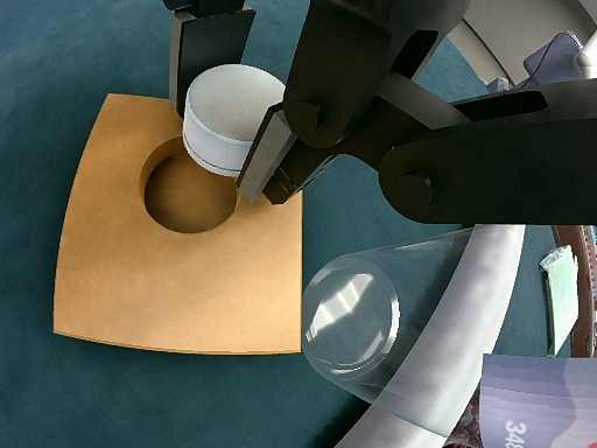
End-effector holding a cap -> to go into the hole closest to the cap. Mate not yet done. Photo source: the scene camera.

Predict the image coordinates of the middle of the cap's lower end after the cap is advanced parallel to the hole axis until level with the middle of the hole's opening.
[229, 143]

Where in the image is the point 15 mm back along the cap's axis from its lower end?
[242, 102]

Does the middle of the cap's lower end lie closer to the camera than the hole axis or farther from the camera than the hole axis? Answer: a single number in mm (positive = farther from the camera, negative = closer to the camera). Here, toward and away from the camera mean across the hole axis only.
16.2

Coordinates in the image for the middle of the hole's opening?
[191, 180]

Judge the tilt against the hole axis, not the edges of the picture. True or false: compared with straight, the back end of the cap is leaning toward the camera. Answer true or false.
false

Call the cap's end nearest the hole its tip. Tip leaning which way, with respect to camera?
Toward the camera.

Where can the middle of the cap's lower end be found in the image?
[232, 134]

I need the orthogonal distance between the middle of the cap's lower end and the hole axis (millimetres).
18.9 mm
